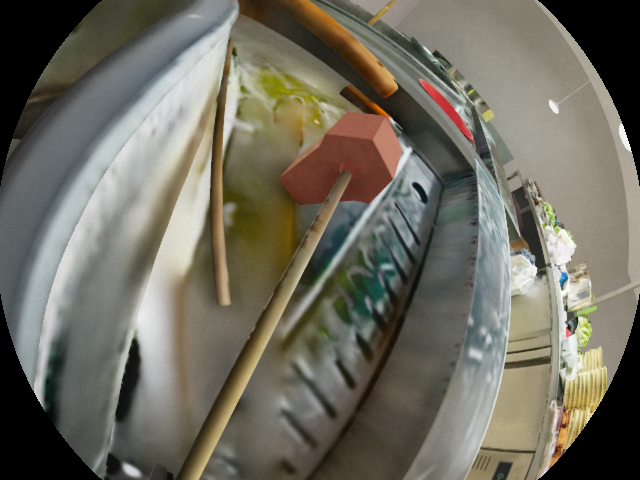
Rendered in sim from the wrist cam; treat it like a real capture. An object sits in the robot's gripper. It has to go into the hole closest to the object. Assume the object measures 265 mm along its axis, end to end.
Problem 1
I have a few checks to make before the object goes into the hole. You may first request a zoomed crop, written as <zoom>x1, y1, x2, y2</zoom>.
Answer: <zoom>290, 140, 390, 240</zoom>
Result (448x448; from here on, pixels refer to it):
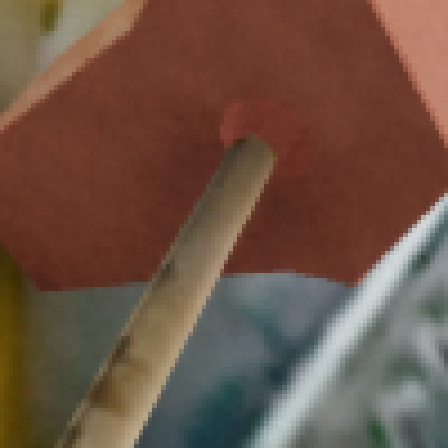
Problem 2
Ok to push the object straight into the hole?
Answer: Yes. It's lined up and straight, so slide it straight in.
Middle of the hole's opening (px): (266, 139)
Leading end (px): (255, 150)
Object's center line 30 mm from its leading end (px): (139, 363)
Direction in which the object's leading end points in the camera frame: [0.38, -0.75, 0.54]
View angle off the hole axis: 37.7°
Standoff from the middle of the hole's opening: 0.0005 m
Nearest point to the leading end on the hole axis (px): (264, 142)
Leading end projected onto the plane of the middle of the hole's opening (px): (257, 147)
